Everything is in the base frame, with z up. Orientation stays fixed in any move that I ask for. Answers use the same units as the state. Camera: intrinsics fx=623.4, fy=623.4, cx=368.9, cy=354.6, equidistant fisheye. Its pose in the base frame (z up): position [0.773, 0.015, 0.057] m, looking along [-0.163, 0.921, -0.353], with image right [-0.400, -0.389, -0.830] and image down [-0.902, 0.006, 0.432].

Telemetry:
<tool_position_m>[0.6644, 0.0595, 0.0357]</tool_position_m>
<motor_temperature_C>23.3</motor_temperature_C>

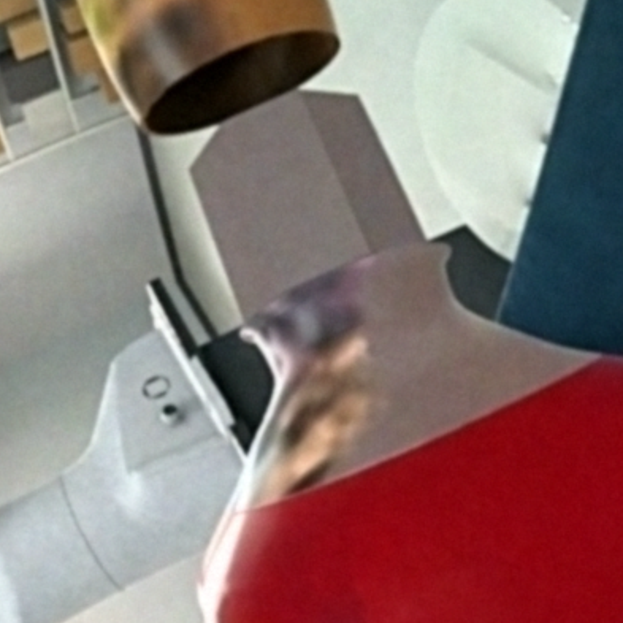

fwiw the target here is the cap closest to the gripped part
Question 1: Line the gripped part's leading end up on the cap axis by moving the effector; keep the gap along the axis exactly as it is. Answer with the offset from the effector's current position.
[0.0000, -0.0027, 0.0027]
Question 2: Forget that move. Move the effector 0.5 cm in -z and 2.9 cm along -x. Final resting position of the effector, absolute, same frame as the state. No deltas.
[0.6354, 0.0595, 0.0307]
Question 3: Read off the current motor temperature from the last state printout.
23.3 C
